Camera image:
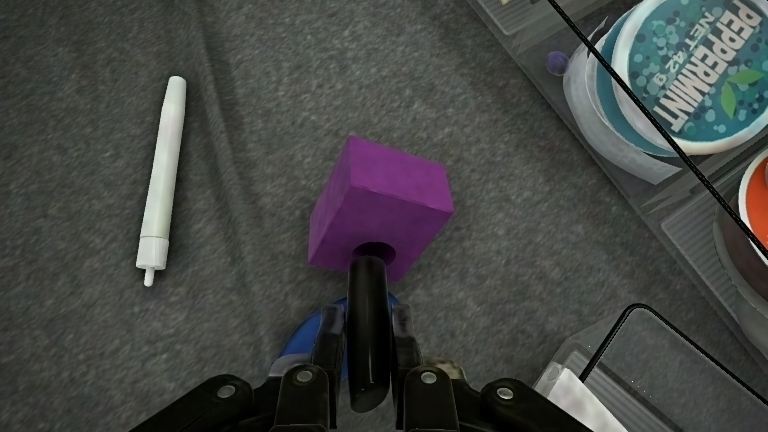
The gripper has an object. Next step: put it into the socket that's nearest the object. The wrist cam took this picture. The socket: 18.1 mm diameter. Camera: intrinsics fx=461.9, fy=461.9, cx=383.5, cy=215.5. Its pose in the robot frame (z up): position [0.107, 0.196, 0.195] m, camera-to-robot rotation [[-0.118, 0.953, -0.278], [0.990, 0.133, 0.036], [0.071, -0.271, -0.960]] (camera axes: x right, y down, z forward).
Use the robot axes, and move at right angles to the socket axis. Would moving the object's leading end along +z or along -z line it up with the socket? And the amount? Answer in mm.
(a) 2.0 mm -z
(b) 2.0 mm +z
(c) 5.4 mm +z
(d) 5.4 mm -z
a
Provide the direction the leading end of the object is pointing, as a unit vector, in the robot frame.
[-0.92, -0.12, -0.36]
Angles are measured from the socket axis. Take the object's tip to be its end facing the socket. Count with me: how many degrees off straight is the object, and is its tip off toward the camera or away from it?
5 degrees, toward the camera.
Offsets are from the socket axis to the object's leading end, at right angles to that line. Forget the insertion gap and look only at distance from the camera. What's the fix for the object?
Move it away from the camera.
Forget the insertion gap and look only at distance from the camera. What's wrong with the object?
Too close to the camera.
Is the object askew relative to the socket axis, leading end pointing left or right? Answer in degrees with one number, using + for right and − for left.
2
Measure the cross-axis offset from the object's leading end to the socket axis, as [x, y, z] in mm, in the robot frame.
[0.5, 3.0, -2.0]
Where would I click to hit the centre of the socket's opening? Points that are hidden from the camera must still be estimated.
(373,255)
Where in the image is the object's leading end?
(367,264)
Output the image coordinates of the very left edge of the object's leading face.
(348,265)
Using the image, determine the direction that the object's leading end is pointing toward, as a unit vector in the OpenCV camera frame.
[-0.03, -0.80, 0.60]
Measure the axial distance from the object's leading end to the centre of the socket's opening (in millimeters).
6.1
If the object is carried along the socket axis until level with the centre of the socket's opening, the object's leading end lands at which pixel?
(366,252)
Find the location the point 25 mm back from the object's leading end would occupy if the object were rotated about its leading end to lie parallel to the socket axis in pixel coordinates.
(370,321)
